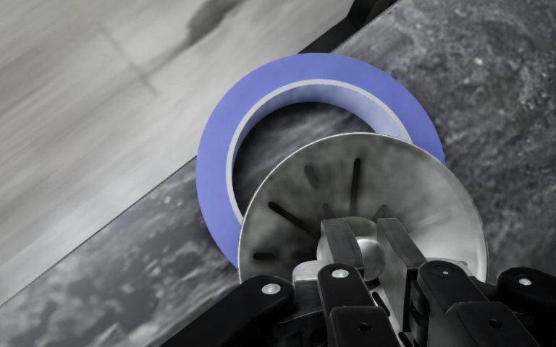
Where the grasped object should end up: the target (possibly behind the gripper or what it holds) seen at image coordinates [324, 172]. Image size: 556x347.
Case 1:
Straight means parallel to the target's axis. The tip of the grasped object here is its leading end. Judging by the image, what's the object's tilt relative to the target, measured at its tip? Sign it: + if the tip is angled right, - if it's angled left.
2°
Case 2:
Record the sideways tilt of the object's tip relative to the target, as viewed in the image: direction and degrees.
Right, 2°
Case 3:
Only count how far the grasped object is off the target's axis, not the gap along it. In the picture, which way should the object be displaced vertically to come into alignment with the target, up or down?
Up
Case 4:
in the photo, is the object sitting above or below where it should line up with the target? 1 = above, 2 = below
2
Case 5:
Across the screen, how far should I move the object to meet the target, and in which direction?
7 mm to the left
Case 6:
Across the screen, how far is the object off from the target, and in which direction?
7 mm to the right
